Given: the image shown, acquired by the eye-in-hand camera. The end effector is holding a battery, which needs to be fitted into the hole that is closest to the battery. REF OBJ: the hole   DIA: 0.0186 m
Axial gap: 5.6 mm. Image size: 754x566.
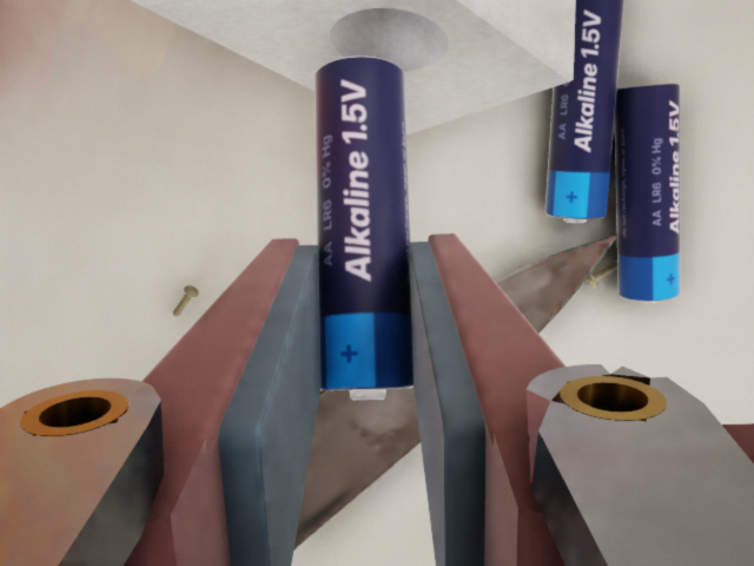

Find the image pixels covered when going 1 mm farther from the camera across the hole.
3.4
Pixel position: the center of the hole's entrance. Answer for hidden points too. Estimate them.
(389, 42)
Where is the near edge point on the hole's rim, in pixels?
(393, 8)
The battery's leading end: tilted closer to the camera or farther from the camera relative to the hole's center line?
Closer
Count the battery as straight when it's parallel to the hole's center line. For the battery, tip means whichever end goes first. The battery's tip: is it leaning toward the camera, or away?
toward
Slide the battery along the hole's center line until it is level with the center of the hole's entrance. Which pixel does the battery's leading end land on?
(362, 42)
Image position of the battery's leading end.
(359, 74)
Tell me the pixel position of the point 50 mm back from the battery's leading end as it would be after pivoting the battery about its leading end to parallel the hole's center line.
(328, 395)
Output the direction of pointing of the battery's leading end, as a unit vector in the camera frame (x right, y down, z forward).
[-0.03, -0.99, 0.14]
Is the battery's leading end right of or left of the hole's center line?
Left
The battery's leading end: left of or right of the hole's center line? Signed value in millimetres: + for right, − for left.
-4.2
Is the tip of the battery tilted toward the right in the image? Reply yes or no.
no
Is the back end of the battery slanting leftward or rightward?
It slants rightward.
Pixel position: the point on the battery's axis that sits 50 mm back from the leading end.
(368, 397)
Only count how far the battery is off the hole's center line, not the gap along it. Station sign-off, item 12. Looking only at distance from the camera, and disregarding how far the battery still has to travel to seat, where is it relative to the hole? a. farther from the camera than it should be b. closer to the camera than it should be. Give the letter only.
a
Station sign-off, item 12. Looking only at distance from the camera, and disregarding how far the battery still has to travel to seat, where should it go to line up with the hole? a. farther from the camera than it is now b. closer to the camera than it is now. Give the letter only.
b
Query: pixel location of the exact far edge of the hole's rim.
(385, 71)
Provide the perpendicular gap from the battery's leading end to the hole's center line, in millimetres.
4.3 mm
